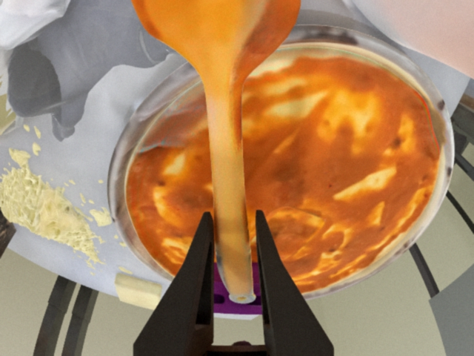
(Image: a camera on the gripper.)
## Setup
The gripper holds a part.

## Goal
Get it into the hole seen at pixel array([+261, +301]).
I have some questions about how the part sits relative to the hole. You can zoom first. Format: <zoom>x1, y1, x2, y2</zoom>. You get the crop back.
<zoom>200, 250, 300, 350</zoom>
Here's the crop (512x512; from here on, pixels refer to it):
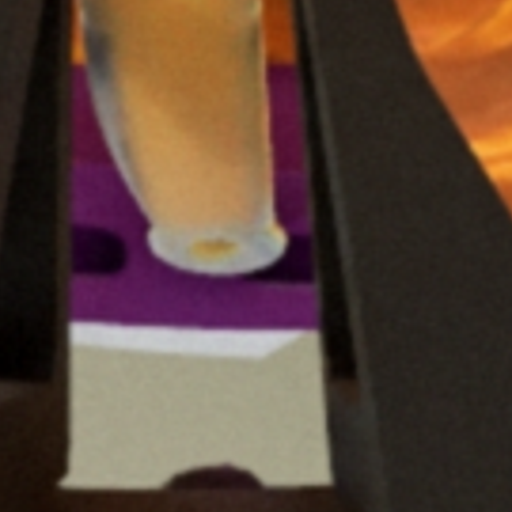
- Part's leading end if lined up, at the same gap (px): x=315, y=262
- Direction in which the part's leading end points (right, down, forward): [0.09, 0.84, 0.54]
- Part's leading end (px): x=221, y=266
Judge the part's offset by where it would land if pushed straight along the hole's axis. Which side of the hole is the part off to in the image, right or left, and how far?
Left, 15.9 mm
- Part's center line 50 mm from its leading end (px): x=197, y=117
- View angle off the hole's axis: 8°
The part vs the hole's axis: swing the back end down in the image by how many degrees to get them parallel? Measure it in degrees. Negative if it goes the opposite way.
26
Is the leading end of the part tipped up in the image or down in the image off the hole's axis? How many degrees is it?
Down, 26°
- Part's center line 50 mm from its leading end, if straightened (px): x=241, y=279
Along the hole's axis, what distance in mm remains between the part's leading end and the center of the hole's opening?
Hard to tell when looking along the axis: probably 0 to 12 mm. A side view would help.
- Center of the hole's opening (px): x=313, y=261
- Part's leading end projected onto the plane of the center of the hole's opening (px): x=220, y=266
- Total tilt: 27°
